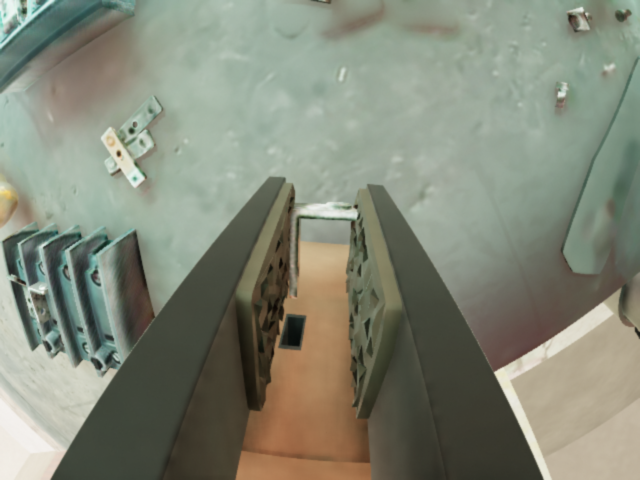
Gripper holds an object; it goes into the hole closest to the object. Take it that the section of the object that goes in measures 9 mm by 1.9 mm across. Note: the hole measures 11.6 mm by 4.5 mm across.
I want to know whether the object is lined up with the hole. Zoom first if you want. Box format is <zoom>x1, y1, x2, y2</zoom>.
<zoom>210, 180, 450, 420</zoom>
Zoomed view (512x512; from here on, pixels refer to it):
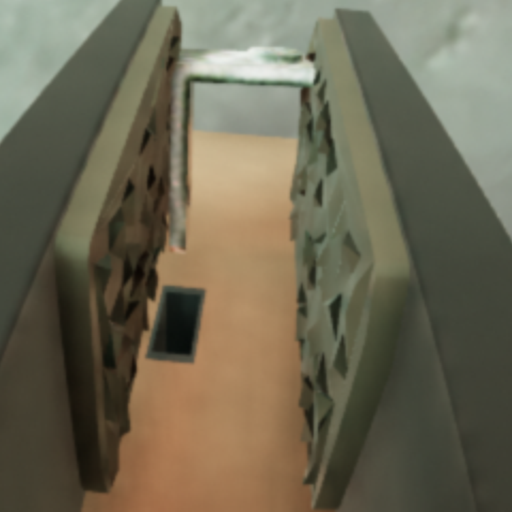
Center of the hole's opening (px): (177, 321)
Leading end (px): (180, 241)
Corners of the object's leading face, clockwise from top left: (175, 225), (190, 225), (185, 258), (168, 258)
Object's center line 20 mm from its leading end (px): (183, 74)
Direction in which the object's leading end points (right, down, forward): [-0.05, 0.96, 0.28]
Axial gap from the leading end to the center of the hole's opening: 9.9 mm
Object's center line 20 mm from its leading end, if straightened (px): (185, 81)
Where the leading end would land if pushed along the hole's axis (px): (178, 306)
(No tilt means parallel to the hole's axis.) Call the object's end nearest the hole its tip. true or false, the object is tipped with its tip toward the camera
true
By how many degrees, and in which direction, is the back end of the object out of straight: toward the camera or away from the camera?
8°, away from the camera
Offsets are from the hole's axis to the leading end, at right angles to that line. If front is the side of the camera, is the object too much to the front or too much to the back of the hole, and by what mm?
Too much to the back, 3.1 mm.
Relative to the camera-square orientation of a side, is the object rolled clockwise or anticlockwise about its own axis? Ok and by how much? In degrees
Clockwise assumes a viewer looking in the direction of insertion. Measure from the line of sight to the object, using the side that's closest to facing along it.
Clockwise, 4°
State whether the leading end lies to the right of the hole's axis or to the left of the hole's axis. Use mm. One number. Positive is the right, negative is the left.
0.1
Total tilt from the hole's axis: 8°
